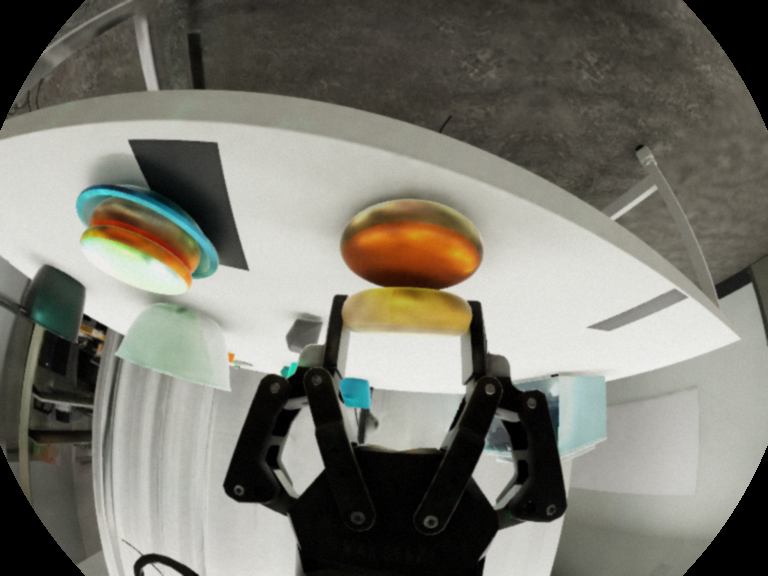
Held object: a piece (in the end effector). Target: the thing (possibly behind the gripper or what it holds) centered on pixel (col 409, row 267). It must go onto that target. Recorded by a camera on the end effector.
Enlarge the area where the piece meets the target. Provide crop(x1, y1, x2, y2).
crop(270, 160, 540, 430)
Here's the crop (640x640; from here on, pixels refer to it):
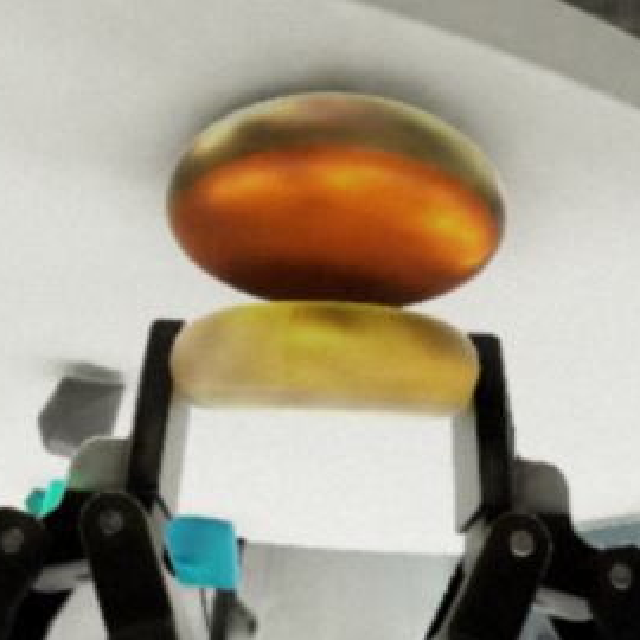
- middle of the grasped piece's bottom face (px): [330, 324]
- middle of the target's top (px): [331, 255]
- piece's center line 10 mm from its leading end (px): [328, 372]
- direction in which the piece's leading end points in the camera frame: [0.06, -0.98, 0.21]
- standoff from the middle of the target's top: 7.1 mm
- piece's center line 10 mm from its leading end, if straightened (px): [328, 370]
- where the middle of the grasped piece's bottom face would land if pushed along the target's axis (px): [331, 293]

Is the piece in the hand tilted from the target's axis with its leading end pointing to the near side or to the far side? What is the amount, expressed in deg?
12 deg to the near side

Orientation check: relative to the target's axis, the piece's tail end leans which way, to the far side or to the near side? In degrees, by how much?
12 deg to the far side

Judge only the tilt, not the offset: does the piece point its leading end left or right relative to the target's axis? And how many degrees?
0 deg

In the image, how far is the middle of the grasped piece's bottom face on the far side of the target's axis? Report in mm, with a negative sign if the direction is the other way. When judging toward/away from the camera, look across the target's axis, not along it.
+17.0
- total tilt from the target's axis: 12 deg
